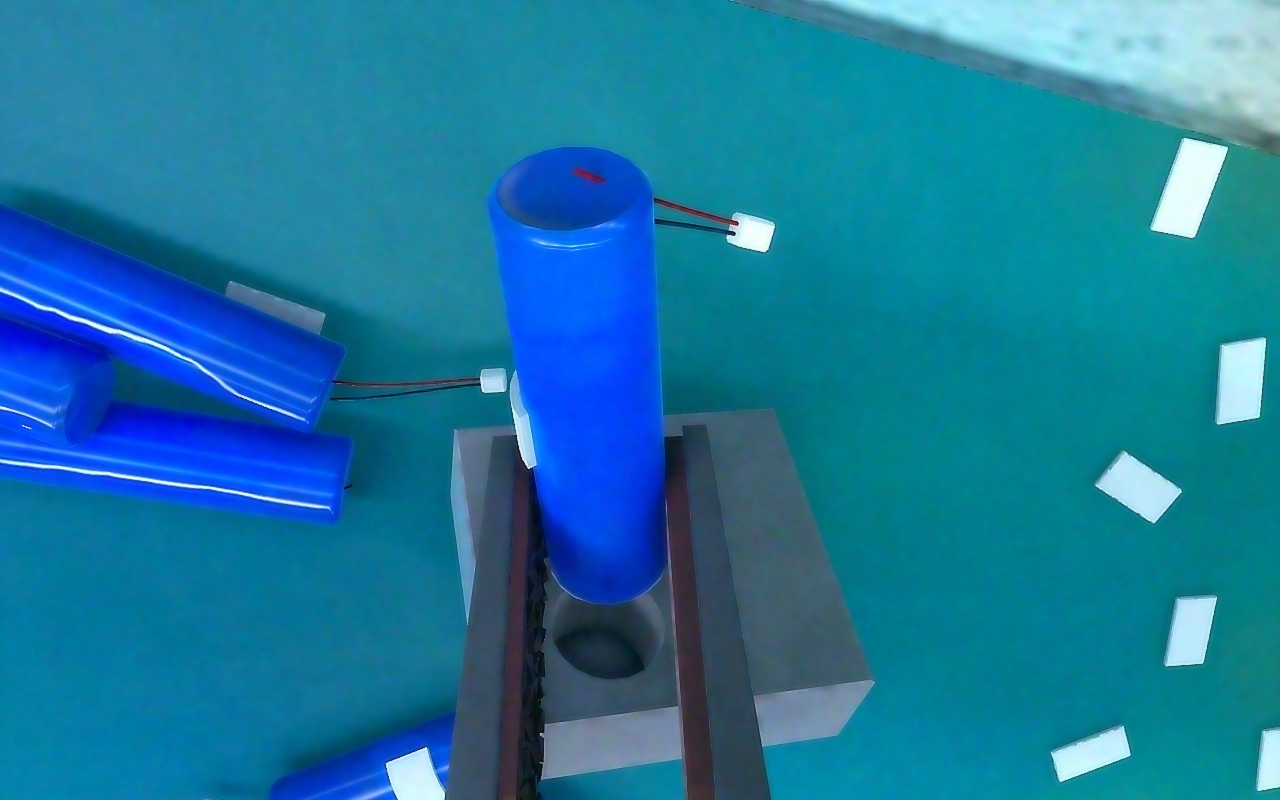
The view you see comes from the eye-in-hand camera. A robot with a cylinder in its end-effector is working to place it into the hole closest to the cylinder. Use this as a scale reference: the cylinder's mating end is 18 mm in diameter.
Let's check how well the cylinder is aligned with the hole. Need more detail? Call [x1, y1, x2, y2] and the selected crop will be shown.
[410, 160, 960, 710]
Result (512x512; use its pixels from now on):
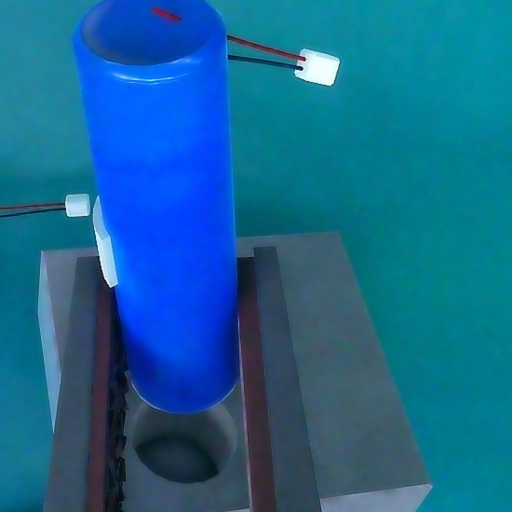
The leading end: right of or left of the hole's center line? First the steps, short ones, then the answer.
Leading end at [185, 370], hole at [184, 433]
Gap along the axis ≈ 17.7 mm
Pushed straight in, it lands at [171, 424]
Its miss has a component of 14.7 px left
Scale that way ≈ 5.71 px/mm
Offset = 14.7 / 5.71 = 2.6 mm
Answer: left
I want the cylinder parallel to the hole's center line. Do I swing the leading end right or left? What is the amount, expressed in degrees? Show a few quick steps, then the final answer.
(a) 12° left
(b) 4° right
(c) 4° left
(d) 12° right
Leading end at [185, 370]
50 mm back along its center line: [161, 135]
If it were straight, that would be at [241, 159]
The difference has a component of 84.3 px left
At about 7.84 px/mm, that's 84.3 / 7.84 = 10.8 mm
Its rear end leans asin(10.8 / 50) = 12° that way, so its leading end points right
Answer: a
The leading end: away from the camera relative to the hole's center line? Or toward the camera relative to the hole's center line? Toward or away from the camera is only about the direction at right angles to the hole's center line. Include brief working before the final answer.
Leading end at [185, 370], hole at [184, 433]
Gap along the axis ≈ 17.7 mm
Pushed straight in, it lands at [171, 424]
Its miss has a component of 5.1 px away from the camera
Scale that way ≈ 5.04 px/mm
Offset = 5.1 / 5.04 = 1.0 mm
Answer: away
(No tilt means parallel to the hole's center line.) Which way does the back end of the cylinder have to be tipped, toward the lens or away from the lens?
Toward the lens
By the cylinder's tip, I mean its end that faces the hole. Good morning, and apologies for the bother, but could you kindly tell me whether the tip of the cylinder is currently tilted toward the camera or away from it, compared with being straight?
Toward
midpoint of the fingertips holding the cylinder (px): [180, 298]
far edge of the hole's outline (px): [196, 389]
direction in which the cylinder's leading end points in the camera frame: [0.04, 0.70, 0.71]
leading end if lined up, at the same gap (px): [199, 380]
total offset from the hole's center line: 2.8 mm
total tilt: 13°
